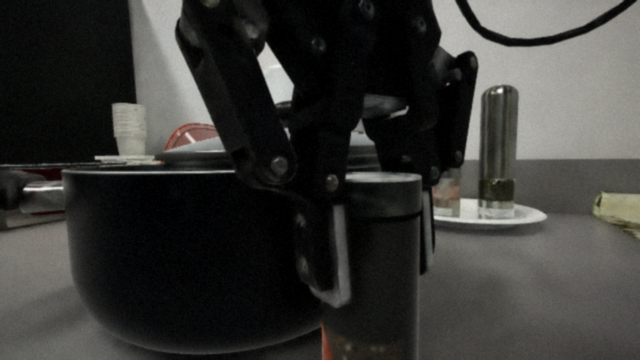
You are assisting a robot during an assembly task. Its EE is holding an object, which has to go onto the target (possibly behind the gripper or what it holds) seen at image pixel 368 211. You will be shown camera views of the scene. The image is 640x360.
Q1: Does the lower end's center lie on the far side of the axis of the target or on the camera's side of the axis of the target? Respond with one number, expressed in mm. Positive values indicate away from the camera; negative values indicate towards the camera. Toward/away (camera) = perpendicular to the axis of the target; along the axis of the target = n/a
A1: +0.5

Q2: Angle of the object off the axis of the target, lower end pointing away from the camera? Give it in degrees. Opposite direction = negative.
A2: 0

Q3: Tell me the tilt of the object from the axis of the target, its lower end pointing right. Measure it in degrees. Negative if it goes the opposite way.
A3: 0

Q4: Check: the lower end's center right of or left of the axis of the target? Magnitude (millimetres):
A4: 0.2 mm right

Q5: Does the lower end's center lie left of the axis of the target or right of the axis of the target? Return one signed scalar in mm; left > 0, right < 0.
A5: -0.2
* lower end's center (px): x=369, y=206
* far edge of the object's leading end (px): x=369, y=198
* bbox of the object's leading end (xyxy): [320, 198, 421, 216]
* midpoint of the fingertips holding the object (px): x=373, y=286
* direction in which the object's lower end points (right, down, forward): [0.01, 1.00, 0.08]
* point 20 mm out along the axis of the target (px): x=369, y=163
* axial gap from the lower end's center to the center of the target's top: 2.2 mm
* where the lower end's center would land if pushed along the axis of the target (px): x=369, y=211
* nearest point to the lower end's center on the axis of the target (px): x=369, y=206
